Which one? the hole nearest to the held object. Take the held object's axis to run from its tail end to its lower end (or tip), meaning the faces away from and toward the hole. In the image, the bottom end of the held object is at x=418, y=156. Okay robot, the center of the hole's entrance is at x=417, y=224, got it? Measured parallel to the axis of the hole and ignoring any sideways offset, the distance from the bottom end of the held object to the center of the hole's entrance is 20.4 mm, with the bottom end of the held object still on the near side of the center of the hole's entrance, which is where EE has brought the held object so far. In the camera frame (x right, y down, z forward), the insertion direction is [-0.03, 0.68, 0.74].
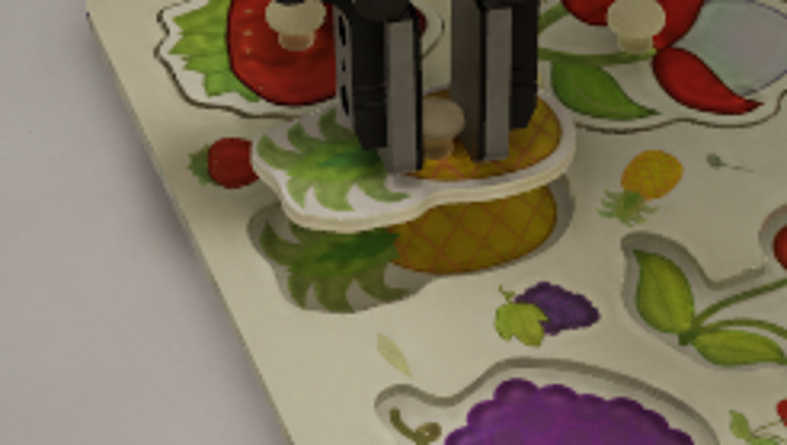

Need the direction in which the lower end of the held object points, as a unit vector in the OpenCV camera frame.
[-0.07, 0.77, 0.63]
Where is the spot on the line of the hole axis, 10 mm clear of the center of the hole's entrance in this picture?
x=416, y=191
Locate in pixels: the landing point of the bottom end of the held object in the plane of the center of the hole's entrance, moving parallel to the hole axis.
x=421, y=223
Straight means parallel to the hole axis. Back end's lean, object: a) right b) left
a
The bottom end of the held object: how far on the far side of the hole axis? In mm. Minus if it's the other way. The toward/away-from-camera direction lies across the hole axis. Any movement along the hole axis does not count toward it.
0
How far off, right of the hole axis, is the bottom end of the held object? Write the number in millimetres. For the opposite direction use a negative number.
1
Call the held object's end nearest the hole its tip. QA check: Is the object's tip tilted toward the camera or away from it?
The tip is tilted 8° toward the camera.
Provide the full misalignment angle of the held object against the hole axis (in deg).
9°
